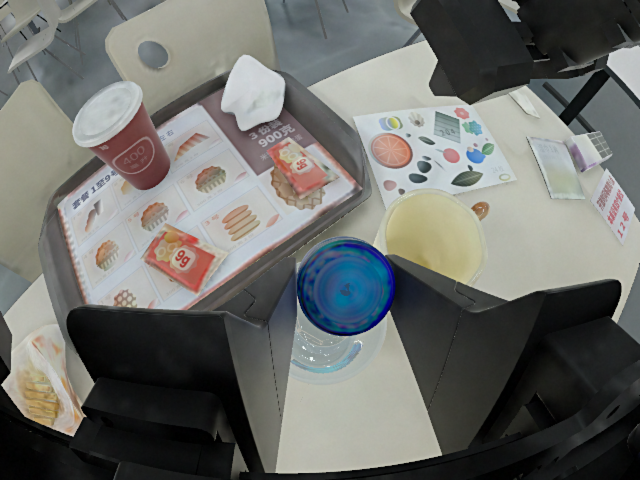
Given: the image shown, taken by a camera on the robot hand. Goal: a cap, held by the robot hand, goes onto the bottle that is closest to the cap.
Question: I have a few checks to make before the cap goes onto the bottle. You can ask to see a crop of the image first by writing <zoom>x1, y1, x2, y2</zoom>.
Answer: <zoom>230, 160, 440, 370</zoom>
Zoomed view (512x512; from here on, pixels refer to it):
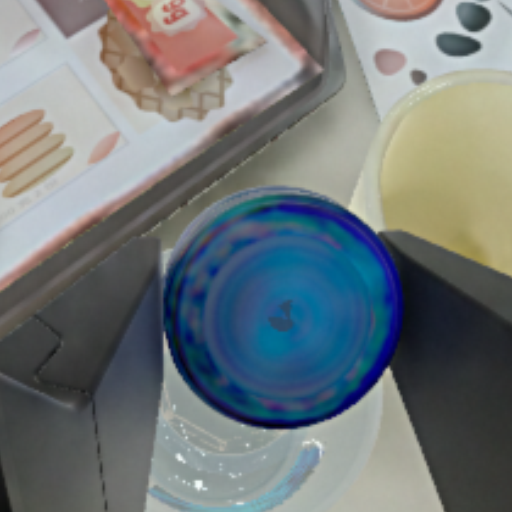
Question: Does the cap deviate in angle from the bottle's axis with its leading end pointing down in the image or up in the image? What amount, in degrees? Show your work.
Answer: Leading end at [272, 295]
10 mm back along its center line: [282, 309]
If it were straight, that would be at [279, 279]
The difference has a component of 28.9 px down in the image
At about 7.26 px/mm, that's 28.9 / 7.26 = 4.0 mm
Its tail end leans asin(4.0 / 10) = 24° that way, so its leading end points up in the image
Answer: up, 24°
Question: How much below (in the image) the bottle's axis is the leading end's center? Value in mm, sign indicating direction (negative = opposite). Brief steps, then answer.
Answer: Leading end at [272, 295], bottle at [232, 363]
Gap along the axis ≈ 9.4 mm
Pushed straight on, it lands at [267, 307]
Its miss has a component of 55.4 px up in the image
Scale that way ≈ 6.22 px/mm
Offset = 55.4 / 6.22 = 8.9 mm
Answer: -8.9
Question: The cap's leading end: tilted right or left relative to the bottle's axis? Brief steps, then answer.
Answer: Leading end at [272, 295]
10 mm back along its center line: [282, 309]
If it were straight, that would be at [279, 279]
The difference has a component of 3.1 px right
At about 7.4 px/mm, that's 3.1 / 7.4 = 0.4 mm
Its tail end leans asin(0.4 / 10) = 2° that way, so its leading end points left
Answer: left
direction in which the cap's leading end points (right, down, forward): [-0.06, -0.06, 1.00]
